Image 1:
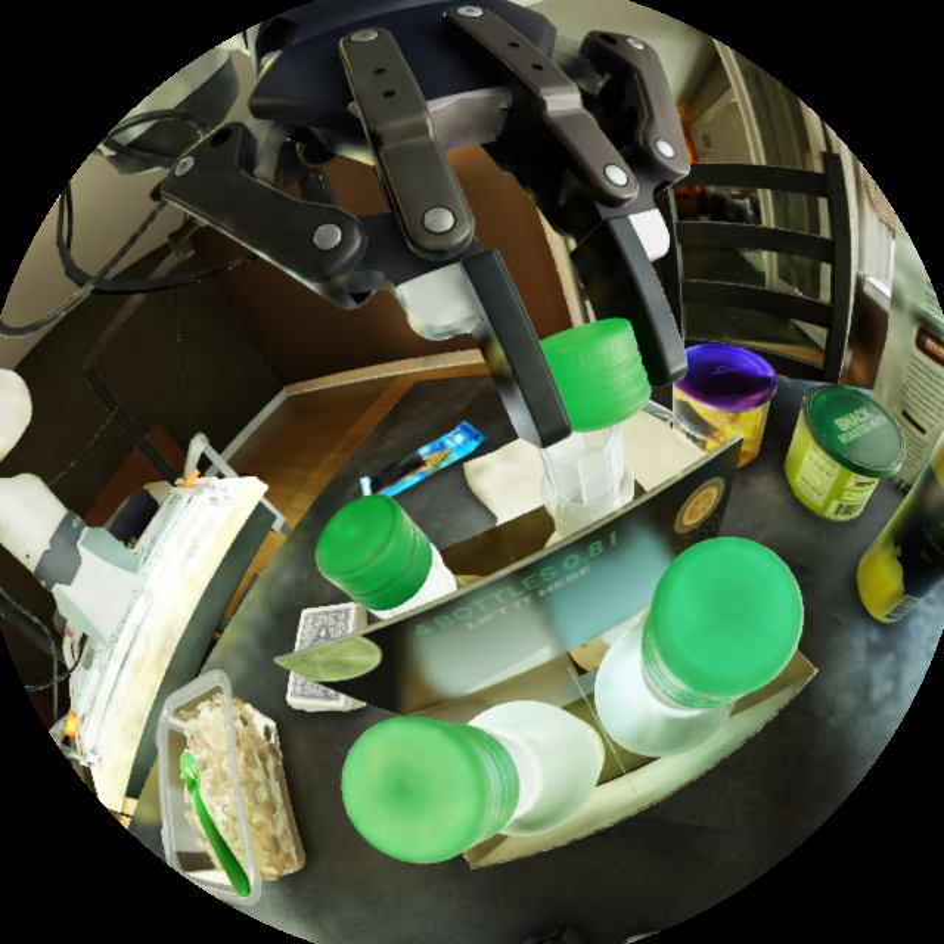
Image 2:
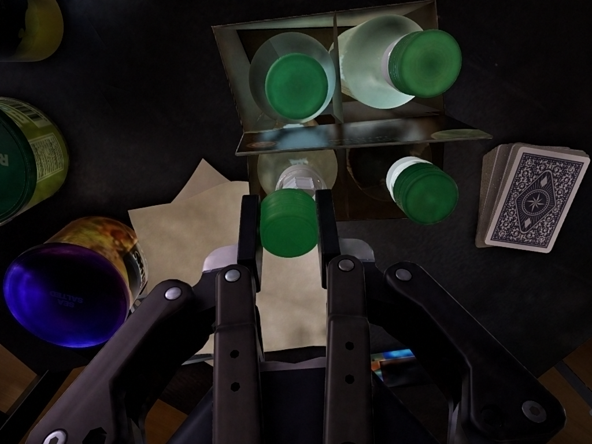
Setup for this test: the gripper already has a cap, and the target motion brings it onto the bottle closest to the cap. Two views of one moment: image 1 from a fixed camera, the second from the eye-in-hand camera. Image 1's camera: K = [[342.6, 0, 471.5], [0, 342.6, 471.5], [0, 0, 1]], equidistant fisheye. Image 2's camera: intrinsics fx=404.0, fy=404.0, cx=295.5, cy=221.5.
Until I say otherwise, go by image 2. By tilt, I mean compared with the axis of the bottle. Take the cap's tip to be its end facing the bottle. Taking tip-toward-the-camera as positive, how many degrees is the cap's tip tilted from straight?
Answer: 17 degrees

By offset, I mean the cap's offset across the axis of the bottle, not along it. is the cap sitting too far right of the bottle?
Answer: no

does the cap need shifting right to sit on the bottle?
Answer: yes
